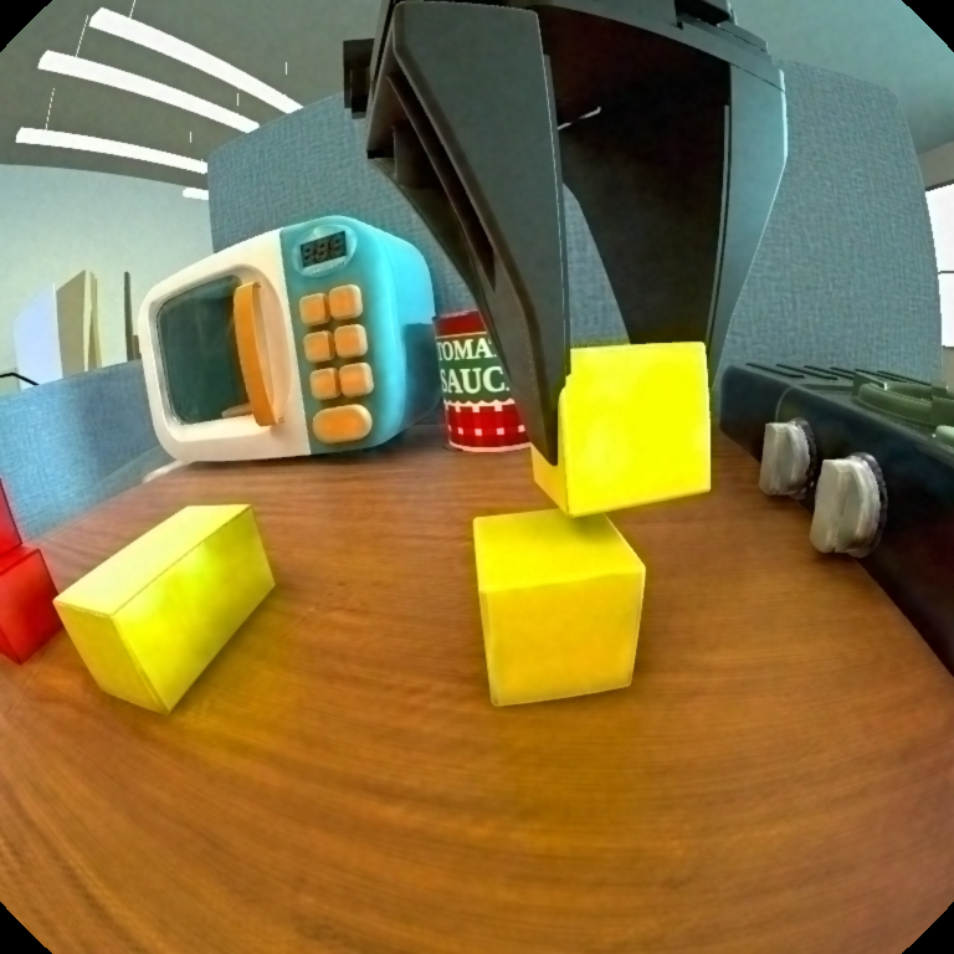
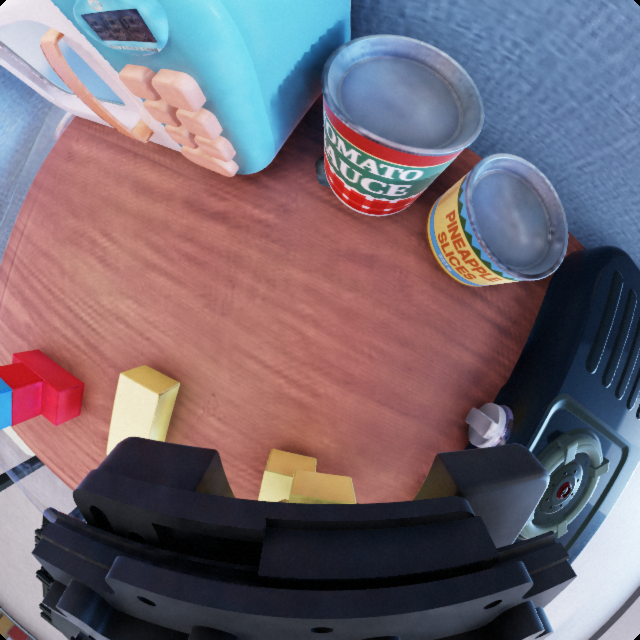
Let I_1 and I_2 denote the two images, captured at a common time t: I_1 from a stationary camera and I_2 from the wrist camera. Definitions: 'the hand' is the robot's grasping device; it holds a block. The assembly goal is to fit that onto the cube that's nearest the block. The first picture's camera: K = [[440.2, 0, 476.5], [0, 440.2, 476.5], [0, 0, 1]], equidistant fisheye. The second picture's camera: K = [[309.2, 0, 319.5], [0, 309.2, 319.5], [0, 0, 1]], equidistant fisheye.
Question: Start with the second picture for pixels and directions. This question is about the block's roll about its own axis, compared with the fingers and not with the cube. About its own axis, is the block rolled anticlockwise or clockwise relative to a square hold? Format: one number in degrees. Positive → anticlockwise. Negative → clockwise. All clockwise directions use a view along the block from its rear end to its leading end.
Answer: -8.1
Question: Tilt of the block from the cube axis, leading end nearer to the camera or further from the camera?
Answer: further
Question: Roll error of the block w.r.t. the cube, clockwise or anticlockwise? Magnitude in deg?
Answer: anticlockwise, 3.7 deg
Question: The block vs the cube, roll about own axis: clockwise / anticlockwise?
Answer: anticlockwise
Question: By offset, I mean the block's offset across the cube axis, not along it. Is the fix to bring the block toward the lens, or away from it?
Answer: Away from the lens, 7 mm.
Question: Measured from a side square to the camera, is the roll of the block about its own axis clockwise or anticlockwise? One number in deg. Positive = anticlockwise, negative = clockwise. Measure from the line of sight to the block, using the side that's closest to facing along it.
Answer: -9.4
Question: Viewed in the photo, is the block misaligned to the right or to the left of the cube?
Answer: Right
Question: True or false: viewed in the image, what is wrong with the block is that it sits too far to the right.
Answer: True
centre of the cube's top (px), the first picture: (549, 539)
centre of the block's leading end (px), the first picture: (616, 487)
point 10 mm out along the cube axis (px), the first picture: (547, 490)
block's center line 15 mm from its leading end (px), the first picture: (611, 417)
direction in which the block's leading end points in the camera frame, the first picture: [0.13, 0.97, 0.23]
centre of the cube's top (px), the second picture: (285, 497)
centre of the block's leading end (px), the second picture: (318, 495)
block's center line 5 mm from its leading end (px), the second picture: (318, 499)
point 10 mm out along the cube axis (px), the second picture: (283, 507)
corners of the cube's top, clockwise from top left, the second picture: (264, 470), (316, 481), (304, 521), (255, 510)
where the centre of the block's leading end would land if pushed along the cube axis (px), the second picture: (318, 490)
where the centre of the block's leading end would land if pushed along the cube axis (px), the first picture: (615, 509)
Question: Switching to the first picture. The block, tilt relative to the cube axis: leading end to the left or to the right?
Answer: right
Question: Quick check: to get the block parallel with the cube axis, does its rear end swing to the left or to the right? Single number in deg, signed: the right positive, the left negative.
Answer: 3.2
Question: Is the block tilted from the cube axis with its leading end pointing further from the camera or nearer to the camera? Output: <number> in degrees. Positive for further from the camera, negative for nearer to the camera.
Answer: -4.8
